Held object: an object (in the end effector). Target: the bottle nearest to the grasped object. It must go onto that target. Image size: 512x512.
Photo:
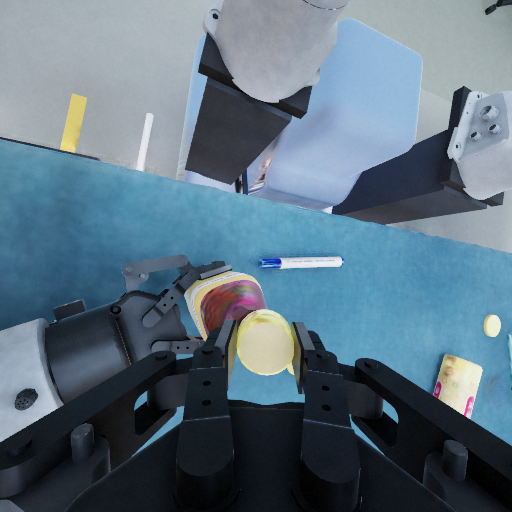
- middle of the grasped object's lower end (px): [264, 335]
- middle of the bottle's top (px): [254, 329]
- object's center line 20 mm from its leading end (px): [264, 346]
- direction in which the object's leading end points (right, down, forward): [0.02, 0.01, 1.00]
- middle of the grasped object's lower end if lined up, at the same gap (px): [263, 335]
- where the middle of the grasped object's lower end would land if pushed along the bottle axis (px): [255, 329]

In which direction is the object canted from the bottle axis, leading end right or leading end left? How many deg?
right, 21 deg

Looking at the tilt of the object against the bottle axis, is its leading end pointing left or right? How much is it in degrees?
right, 21 deg
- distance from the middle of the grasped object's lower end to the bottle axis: 1 mm
